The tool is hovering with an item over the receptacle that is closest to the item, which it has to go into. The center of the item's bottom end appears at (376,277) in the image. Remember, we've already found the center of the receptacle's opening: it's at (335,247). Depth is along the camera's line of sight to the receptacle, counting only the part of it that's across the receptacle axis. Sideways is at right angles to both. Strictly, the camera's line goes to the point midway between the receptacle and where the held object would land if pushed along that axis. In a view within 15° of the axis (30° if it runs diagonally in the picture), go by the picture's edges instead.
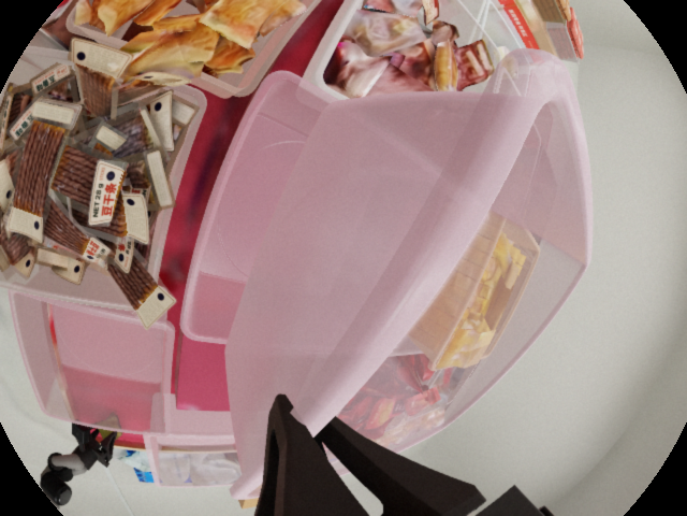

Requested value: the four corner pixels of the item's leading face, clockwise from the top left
(330,95), (491,212), (392,351), (223,353)
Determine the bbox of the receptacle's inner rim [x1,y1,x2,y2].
[185, 75, 445, 346]
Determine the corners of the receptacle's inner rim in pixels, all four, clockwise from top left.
(276,75), (445,187), (370,346), (185,332)
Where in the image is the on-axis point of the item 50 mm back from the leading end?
(403,309)
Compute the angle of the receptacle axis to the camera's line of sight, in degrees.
36 degrees
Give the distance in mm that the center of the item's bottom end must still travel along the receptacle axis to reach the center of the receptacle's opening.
62 mm
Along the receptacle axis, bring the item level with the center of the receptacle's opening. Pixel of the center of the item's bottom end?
(346,256)
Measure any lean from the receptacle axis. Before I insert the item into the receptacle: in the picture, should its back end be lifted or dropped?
Lifted
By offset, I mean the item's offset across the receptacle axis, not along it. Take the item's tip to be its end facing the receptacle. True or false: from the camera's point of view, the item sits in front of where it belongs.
False
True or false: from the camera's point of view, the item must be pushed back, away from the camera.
False
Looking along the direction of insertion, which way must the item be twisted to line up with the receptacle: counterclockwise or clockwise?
clockwise
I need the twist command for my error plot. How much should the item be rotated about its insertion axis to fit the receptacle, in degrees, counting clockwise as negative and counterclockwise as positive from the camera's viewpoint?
-3°
